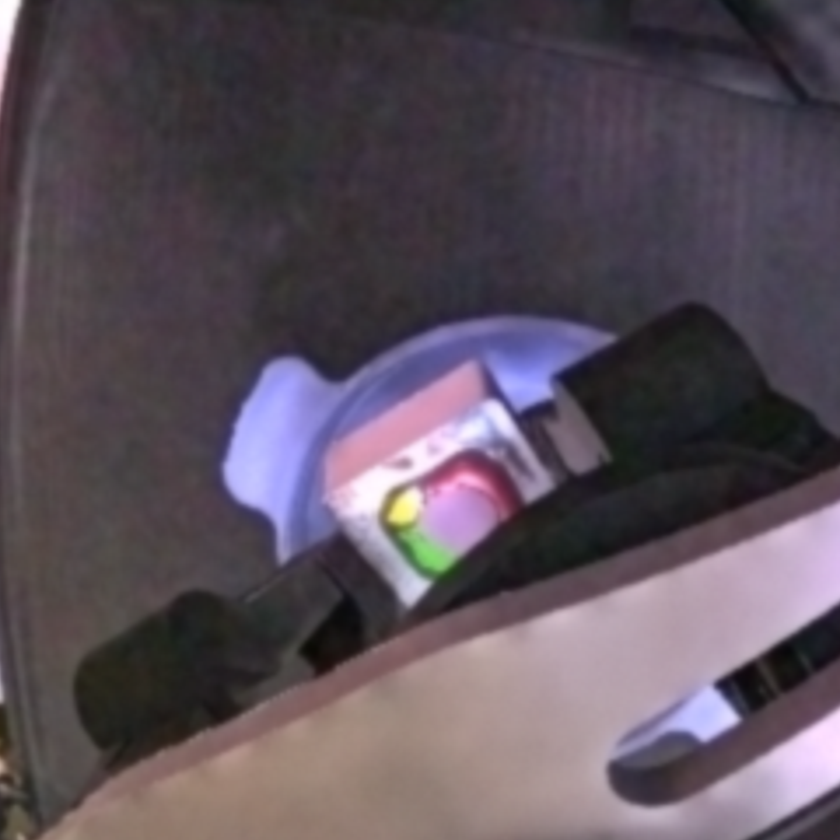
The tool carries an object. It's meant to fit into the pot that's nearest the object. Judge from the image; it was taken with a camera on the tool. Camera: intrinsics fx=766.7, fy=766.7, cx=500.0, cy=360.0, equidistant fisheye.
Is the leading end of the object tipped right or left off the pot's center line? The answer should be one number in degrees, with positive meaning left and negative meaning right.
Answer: 18
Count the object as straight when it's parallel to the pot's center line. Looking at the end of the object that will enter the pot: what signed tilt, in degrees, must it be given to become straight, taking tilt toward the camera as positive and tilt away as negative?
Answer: -10°
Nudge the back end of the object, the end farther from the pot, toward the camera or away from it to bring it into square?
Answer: Toward the camera
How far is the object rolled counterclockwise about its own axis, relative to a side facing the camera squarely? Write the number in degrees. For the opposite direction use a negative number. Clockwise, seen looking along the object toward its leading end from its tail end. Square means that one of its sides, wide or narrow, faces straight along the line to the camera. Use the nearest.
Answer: 21
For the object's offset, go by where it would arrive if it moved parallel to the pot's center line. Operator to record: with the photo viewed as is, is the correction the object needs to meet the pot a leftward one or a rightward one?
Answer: Rightward
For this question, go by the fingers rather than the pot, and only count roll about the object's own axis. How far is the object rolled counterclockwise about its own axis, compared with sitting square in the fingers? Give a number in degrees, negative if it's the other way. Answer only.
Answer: 1
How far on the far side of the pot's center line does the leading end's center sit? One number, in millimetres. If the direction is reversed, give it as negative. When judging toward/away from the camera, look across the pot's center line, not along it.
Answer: -22.0
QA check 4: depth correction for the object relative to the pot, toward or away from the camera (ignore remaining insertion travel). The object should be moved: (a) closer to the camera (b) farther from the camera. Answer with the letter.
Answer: b
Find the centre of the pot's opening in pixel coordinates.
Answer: (516, 571)
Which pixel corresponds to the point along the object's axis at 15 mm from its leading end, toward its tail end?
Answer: (453, 502)
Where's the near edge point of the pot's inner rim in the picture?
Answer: (595, 345)
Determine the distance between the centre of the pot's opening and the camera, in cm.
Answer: 18.5 cm
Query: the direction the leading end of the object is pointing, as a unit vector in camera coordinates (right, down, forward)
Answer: [-0.16, -0.34, 0.93]
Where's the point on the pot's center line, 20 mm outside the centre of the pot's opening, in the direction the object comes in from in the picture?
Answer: (511, 604)
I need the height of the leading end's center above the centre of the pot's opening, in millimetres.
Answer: 11.1
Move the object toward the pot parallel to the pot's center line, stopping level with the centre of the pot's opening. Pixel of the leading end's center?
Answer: (453, 456)
